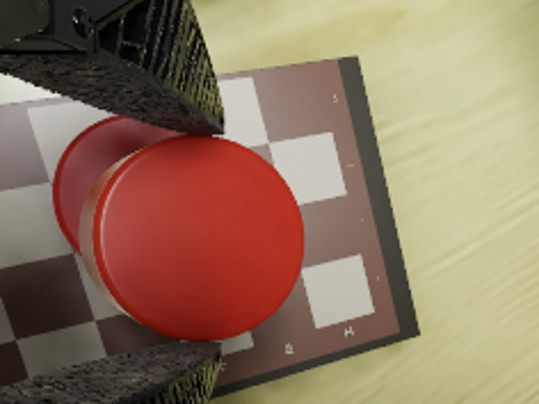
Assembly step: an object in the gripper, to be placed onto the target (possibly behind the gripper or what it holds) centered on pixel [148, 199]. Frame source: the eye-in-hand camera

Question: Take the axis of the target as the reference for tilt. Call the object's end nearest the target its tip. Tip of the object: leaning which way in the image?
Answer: Left
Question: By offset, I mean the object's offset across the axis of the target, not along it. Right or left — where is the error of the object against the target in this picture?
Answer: Right
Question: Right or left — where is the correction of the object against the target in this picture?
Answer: Left
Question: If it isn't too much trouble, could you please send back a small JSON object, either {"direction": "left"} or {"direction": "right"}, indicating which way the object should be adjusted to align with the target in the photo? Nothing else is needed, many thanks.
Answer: {"direction": "left"}
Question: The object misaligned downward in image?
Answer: Yes
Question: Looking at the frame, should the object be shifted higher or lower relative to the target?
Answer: Higher
